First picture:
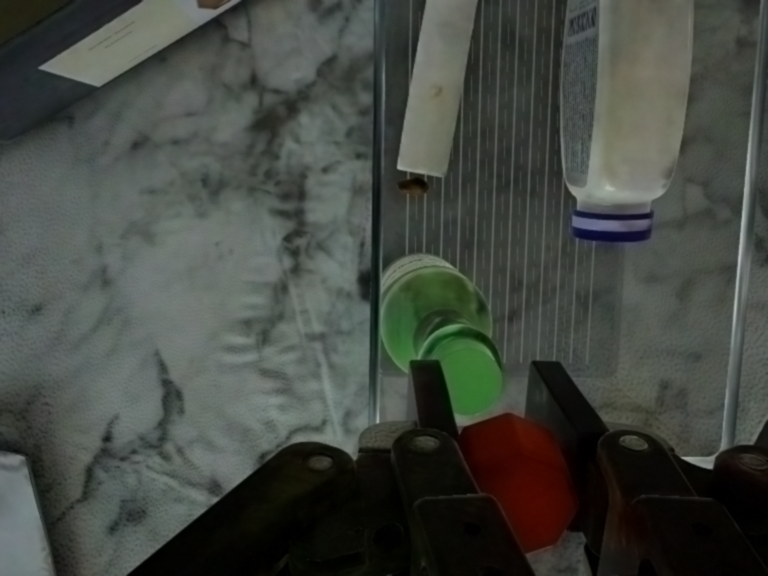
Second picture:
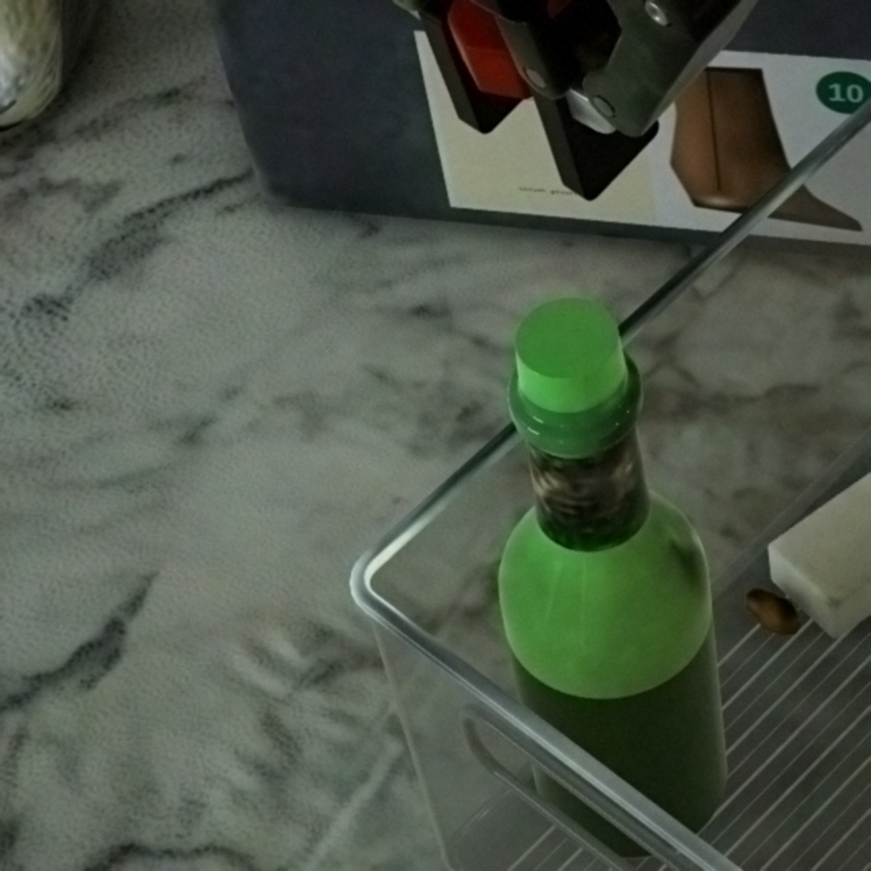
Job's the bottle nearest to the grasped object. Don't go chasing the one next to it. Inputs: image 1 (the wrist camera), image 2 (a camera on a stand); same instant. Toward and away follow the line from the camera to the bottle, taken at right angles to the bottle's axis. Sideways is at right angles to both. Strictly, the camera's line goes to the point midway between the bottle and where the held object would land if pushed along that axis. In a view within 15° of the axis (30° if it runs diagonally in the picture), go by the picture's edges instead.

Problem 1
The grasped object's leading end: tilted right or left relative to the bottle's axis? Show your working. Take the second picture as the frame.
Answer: Leading end at [525, 45]
10 mm back along its center line: [512, 14]
If it were straight, that would be at [519, 7]
The difference has a component of 7.6 px left
At about 5.39 px/mm, that's 7.6 / 5.39 = 1.4 mm
Its back end leans asin(1.4 / 10) = 8° that way, so its leading end points right
So: Right
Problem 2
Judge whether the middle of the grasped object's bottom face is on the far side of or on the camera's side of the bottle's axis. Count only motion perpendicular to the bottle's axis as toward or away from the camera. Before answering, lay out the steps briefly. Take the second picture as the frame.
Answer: The second picture: leading end at [525, 45], bottle at [566, 337]
The first picture: leading end at [503, 466], bottle at [467, 382]
Let g be the gap along the axis, d the offset away from the second picture's camera, and s the offset to the right in the second picture
s ≈ 0.4 mm
In the second picture it looks 55.6 mm out along the axis: 0.64 g + 0.77 d = 55.6
In the first picture it looks 18.2 mm out along the axis: 0.32 g - 0.89 d - 0.32 s = 18.2
Solving: g = 77.9 mm, d = 7.4 mm
So: Far side
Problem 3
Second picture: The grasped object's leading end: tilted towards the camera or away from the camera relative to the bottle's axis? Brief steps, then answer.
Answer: If it were straight, the grasped object would be seen about 45° from end-on
It's seen about 39° from end-on
Its back end leans 45 - 39 = 6° towards the camera, so its leading end points away from the camera
So: Away
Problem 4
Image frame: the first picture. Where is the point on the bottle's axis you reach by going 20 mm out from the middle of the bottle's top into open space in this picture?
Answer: [478, 402]
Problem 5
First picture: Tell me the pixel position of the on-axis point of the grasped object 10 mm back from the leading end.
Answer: [513, 496]
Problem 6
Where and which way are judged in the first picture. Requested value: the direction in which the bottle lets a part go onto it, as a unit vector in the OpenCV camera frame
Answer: [-0.04, -0.15, 0.99]
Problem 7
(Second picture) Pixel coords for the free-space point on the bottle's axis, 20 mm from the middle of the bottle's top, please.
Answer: [557, 275]
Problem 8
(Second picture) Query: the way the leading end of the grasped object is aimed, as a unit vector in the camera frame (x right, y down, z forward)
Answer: [0.26, 0.48, 0.84]
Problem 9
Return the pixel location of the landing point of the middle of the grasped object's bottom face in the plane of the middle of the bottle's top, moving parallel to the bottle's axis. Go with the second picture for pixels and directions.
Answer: [564, 311]
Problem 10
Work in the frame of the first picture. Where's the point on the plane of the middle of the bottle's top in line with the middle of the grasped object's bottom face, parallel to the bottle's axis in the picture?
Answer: [451, 366]
